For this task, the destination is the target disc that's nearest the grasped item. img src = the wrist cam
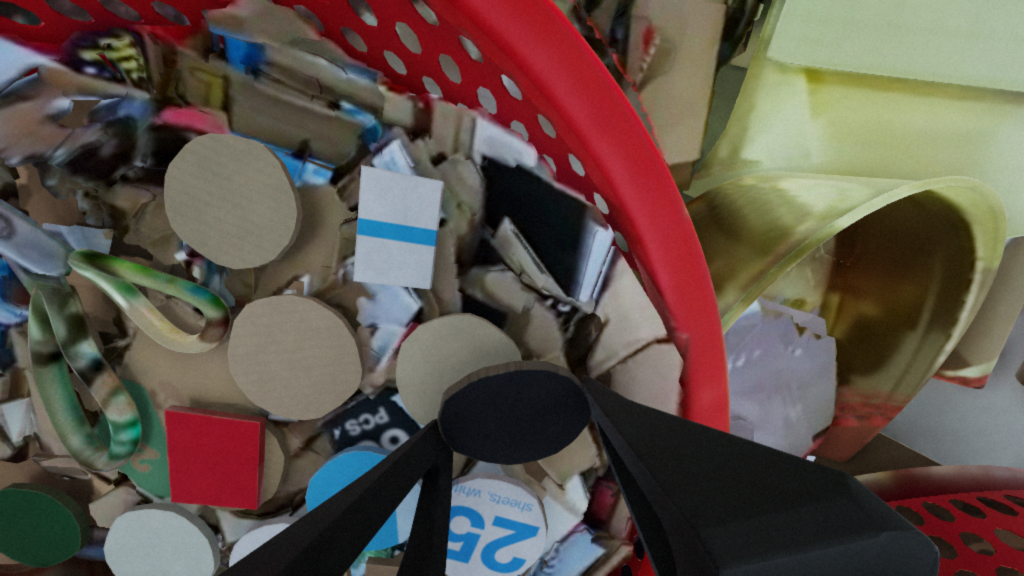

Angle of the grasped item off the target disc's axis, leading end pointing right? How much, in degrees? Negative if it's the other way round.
-5.9

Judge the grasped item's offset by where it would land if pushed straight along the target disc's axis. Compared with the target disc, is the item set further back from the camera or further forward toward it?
Further forward

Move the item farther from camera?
Yes

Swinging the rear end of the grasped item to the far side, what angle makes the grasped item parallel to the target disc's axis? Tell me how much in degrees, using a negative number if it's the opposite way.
-20.2

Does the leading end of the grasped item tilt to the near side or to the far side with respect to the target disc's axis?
near side
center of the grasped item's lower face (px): (514, 413)
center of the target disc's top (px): (459, 378)
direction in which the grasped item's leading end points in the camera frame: [-0.08, -0.51, 0.85]
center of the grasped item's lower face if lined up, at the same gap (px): (447, 417)
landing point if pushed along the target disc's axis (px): (512, 375)
